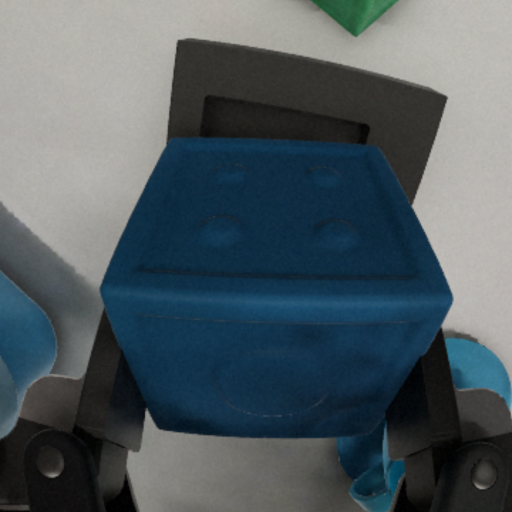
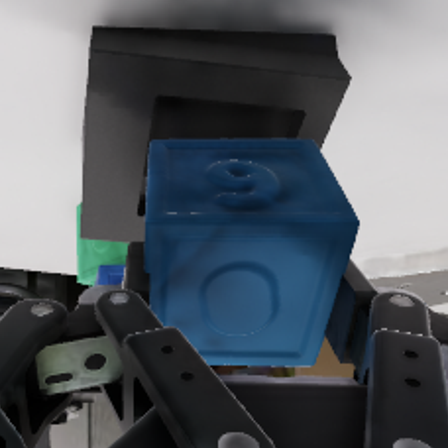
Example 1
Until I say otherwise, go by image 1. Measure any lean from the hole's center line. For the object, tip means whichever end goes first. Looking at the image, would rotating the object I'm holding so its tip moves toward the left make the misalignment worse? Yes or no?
Yes
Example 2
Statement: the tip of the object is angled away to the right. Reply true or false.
false
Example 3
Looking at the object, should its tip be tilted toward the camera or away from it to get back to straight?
away
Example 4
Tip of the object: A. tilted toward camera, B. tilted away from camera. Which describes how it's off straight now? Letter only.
A
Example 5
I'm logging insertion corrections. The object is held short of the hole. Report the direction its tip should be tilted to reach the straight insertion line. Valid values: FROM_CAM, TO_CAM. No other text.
FROM_CAM
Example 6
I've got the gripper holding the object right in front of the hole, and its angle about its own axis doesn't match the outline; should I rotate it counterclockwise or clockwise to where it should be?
Rotate it 8° clockwise.
